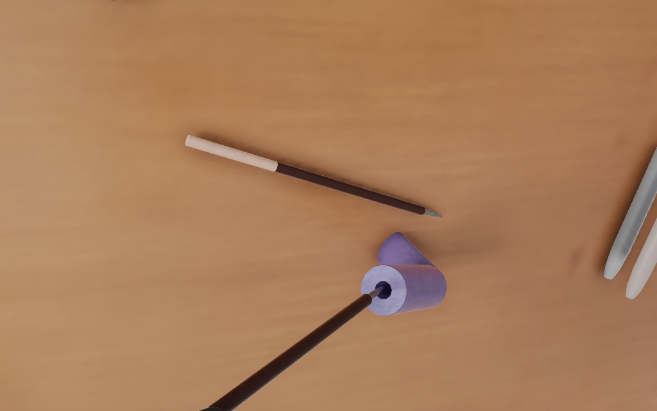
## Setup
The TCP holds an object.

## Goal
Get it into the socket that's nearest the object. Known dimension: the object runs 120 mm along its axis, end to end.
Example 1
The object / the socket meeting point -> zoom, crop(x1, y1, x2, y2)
crop(330, 250, 430, 350)
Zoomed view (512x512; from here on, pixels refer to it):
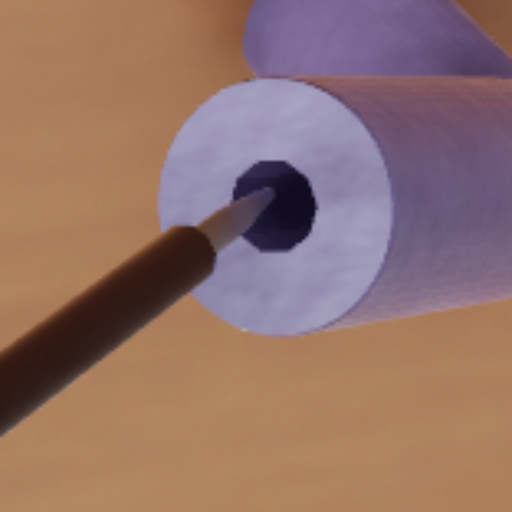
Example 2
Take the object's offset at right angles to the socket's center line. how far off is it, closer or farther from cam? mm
closer, 1.9 mm
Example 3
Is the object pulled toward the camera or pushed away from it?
pulled
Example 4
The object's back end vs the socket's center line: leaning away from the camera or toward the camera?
away
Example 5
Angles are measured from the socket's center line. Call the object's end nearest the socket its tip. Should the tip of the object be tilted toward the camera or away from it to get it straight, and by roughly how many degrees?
Away from the camera, 5.2°
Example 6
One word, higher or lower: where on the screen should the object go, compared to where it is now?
lower
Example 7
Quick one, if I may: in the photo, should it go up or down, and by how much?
Down, 1.0 mm
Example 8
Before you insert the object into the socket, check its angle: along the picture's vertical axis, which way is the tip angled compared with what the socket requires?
Up
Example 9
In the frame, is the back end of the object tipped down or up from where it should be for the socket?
down
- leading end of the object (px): (273, 190)
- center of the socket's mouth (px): (273, 206)
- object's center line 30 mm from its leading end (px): (42, 363)
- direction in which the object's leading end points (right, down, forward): [0.51, -0.22, 0.83]
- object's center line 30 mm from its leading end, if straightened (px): (58, 206)
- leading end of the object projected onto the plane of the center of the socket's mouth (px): (297, 188)
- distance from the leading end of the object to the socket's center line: 0.0021 m
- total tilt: 17.8°
